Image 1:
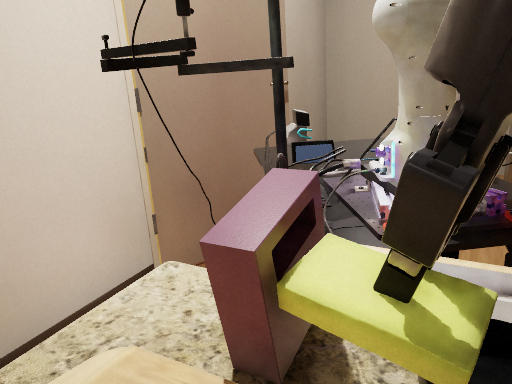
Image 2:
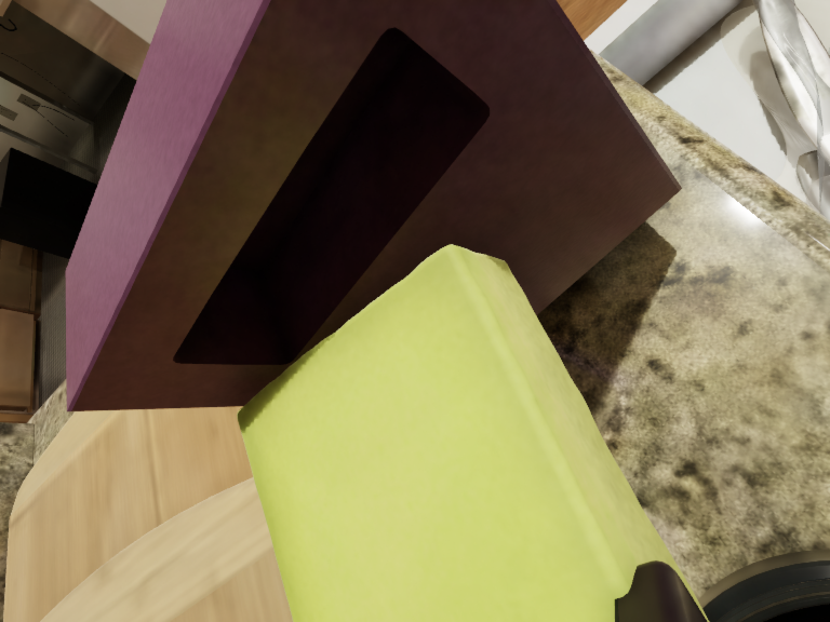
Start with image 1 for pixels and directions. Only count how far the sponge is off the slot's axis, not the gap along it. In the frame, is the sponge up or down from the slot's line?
It's down from the line in the frame.
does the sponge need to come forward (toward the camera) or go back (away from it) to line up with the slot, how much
back, 1.4 mm
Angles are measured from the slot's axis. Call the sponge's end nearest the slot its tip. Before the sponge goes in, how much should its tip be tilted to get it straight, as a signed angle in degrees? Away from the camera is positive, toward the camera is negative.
-3°
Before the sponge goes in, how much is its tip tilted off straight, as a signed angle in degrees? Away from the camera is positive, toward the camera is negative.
+3°
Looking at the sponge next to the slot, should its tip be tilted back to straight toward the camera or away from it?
Its tip should be tilted back toward the camera.
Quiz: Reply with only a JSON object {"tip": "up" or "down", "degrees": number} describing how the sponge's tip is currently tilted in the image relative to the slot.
{"tip": "up", "degrees": 11}
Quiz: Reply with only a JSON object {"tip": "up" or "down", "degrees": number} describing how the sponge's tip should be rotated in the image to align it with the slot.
{"tip": "down", "degrees": 11}
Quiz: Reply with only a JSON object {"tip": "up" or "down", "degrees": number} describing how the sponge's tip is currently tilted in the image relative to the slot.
{"tip": "up", "degrees": 11}
